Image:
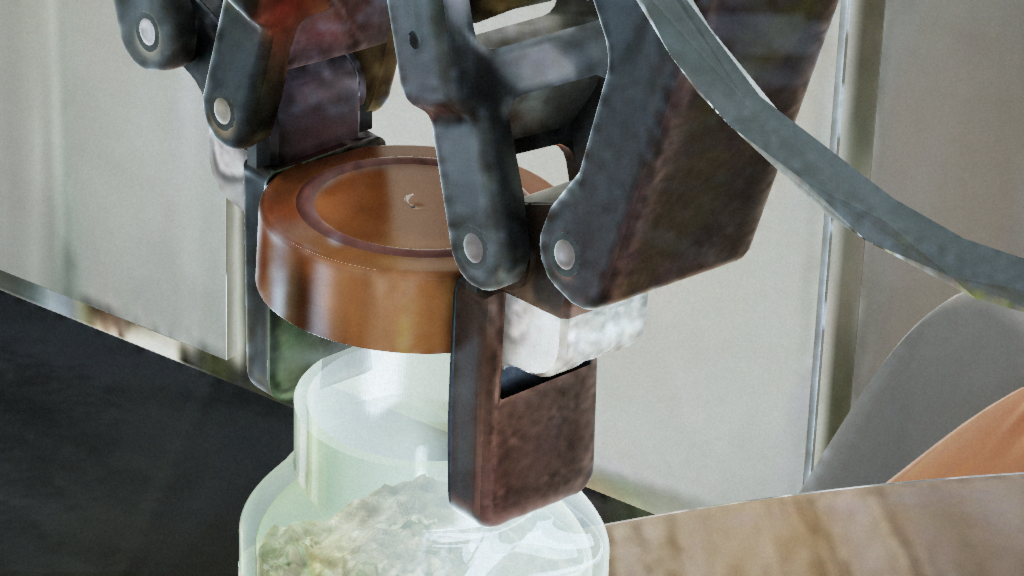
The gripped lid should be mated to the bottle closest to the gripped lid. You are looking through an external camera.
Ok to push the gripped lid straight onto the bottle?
No. Tilt the gripped lid's back end 4° toward the viewer, pivoting on its leading end. Move the gripped lid 2.2 mm to the right and 3.0 mm away from the viewer. Then push it straight on.
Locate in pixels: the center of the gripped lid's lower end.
[412, 284]
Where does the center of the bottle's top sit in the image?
[426, 399]
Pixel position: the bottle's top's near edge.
[425, 469]
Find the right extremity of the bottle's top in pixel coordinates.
[560, 401]
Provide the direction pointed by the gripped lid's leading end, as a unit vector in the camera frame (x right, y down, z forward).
[-0.06, 0.90, 0.42]
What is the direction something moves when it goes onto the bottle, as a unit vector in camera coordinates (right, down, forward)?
[-0.03, 0.88, 0.48]
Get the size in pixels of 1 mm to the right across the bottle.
6.9
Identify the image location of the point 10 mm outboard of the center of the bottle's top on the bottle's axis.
[427, 339]
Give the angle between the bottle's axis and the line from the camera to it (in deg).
60°
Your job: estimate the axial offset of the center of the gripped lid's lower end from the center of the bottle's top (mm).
20.6 mm
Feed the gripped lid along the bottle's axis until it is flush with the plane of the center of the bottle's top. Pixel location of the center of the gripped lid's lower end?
[410, 409]
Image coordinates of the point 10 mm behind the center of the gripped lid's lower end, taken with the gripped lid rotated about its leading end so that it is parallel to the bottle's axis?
[413, 221]
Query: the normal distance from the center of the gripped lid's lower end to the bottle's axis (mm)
3.7 mm
